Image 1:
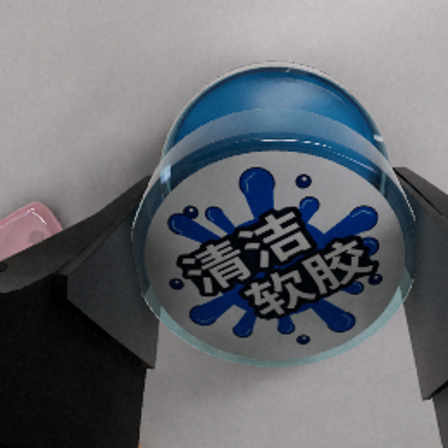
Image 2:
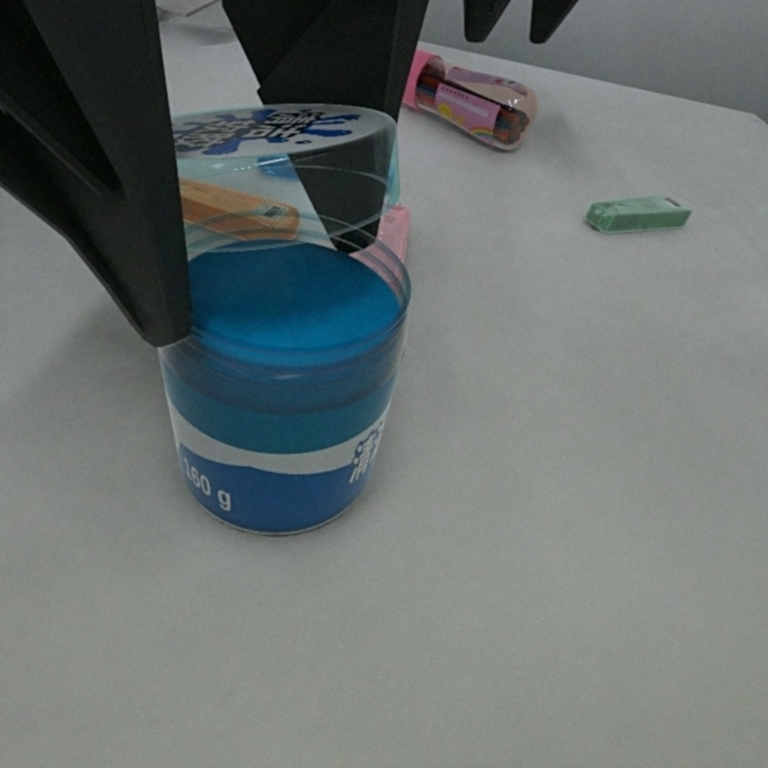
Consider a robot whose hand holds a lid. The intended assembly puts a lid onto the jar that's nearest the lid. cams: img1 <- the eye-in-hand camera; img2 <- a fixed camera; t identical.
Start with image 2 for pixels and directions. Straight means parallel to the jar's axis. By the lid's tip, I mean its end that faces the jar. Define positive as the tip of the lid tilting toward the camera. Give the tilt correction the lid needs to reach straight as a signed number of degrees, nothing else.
-10
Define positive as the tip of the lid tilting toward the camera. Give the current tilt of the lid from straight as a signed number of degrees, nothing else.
10
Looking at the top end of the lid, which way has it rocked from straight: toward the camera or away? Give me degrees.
Away from the camera, 10°
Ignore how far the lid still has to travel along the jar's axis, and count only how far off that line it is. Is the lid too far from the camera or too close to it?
Too far from the camera, by 7.2 mm.
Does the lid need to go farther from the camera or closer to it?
Closer to the camera, by 7.2 mm.
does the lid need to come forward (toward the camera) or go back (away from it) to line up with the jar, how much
forward, 7.2 mm
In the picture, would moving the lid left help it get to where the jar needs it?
No
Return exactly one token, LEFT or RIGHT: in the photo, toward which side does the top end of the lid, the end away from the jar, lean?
LEFT
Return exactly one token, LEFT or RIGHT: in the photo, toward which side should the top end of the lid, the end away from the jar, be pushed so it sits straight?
RIGHT
